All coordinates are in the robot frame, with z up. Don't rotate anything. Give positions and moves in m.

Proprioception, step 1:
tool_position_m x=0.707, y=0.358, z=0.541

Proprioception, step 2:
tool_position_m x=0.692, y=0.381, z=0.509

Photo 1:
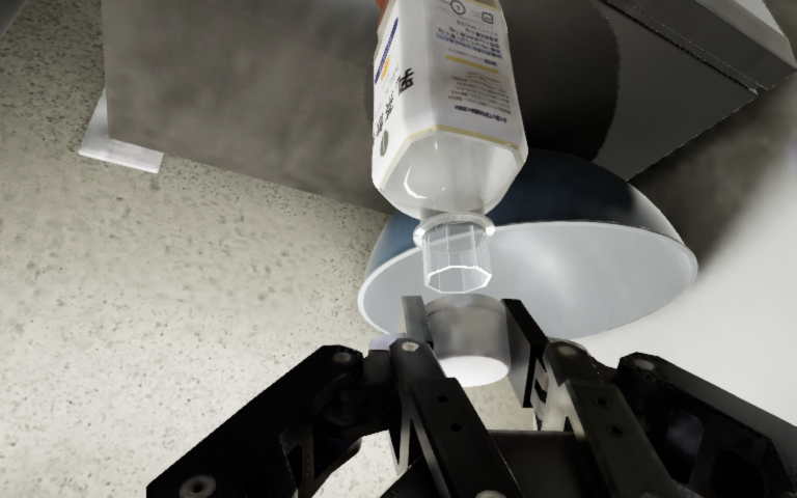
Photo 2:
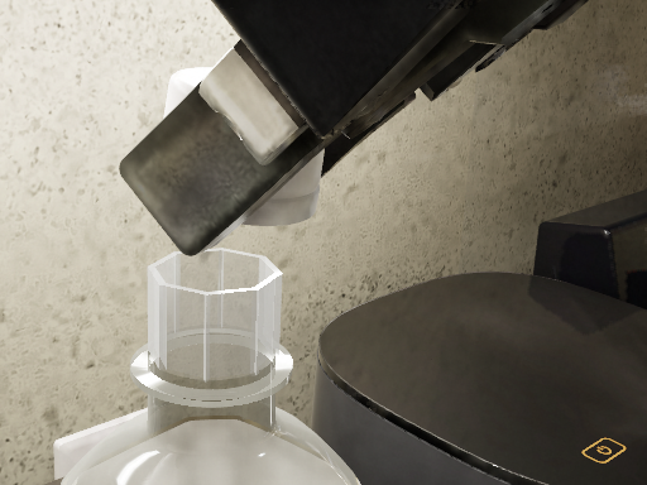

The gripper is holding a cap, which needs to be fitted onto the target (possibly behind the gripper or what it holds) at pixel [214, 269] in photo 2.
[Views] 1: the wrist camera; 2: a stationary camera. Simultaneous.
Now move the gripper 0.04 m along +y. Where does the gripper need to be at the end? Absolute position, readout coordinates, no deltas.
x=0.692, y=0.421, z=0.509
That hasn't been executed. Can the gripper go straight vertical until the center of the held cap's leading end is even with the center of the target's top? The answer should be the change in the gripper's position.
x=0.000, y=0.000, z=-0.016
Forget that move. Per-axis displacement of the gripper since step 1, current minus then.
x=-0.015, y=0.023, z=-0.032
